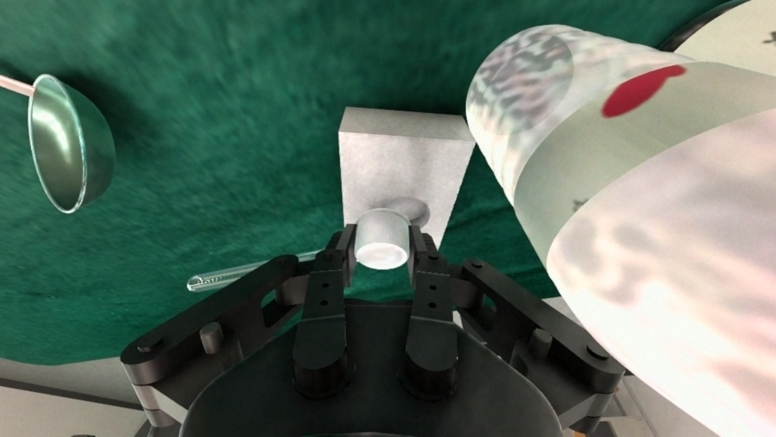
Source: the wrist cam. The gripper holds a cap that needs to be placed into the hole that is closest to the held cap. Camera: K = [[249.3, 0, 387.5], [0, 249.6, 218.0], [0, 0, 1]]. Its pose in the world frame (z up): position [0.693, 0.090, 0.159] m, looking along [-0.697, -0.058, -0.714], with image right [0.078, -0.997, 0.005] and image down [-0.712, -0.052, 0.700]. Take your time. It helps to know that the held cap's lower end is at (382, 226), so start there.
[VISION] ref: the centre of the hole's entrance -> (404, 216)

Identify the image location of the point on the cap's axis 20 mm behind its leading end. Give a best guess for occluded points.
(381, 254)
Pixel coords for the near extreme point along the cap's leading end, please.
(381, 207)
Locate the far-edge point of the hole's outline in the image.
(404, 233)
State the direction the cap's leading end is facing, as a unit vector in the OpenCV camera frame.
[0.02, -0.77, 0.64]
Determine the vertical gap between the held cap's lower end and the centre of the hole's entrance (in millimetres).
16 mm
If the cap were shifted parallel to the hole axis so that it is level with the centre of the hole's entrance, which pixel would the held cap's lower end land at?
(383, 208)
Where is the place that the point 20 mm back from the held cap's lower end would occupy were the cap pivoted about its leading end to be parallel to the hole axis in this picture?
(382, 251)
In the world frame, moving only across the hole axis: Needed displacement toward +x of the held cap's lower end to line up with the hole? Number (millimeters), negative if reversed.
-6
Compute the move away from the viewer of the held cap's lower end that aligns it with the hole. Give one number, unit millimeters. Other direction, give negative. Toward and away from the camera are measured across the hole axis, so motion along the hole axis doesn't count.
+7
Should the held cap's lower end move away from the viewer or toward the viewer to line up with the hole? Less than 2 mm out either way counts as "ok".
Away
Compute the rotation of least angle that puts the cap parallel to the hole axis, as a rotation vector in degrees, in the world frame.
[1, 6, 0]
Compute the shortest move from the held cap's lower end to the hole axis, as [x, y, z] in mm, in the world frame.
[-5.7, -15.0, 0.0]
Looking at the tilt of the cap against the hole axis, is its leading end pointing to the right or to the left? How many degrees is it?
Right, 2°
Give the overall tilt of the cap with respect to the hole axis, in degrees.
6°
